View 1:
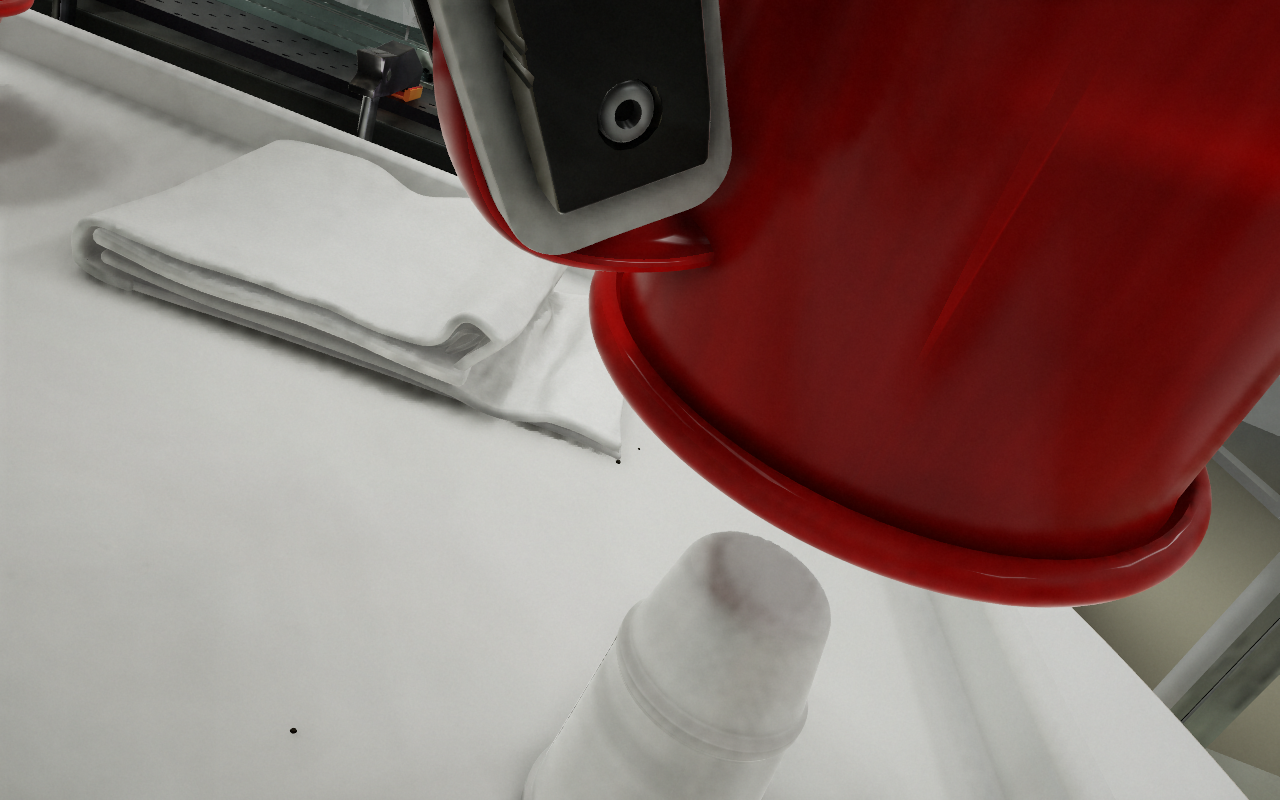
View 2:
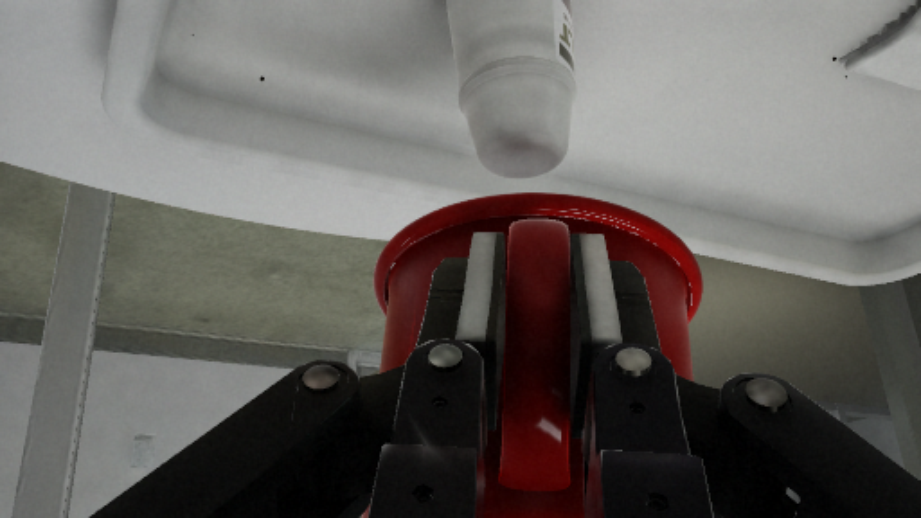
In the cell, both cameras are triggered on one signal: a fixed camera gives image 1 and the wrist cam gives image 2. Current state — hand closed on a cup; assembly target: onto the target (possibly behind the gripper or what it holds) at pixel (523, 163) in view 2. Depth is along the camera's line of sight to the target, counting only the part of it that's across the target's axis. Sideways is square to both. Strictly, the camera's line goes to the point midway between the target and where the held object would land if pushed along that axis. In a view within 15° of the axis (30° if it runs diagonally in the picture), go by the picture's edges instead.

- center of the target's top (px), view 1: (766, 571)
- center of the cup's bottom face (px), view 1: (879, 371)
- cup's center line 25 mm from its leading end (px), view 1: (952, 222)
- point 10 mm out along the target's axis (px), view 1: (791, 527)
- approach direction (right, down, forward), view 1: [-0.36, 0.83, 0.42]
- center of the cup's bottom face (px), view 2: (534, 287)
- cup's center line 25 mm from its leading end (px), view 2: (533, 366)
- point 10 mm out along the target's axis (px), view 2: (525, 191)
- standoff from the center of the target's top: 41 mm
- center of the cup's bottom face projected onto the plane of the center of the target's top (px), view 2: (524, 163)
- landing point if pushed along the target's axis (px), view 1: (767, 570)
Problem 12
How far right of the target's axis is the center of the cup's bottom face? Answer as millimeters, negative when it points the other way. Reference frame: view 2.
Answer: 0
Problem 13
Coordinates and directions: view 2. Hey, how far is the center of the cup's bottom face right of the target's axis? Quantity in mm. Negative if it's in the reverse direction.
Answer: 0
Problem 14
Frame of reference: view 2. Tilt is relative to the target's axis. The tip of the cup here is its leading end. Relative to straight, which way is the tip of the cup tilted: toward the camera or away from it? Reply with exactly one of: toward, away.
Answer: away
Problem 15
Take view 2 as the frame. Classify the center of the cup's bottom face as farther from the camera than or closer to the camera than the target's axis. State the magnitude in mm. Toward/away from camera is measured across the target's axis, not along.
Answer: 0 mm
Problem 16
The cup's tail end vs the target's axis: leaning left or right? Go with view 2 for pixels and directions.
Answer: left
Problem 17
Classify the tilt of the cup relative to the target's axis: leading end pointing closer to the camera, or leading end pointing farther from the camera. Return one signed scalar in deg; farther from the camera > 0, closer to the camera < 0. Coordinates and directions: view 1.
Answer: 12
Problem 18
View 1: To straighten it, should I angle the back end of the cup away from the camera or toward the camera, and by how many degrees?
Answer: Away from the camera, 12 degrees
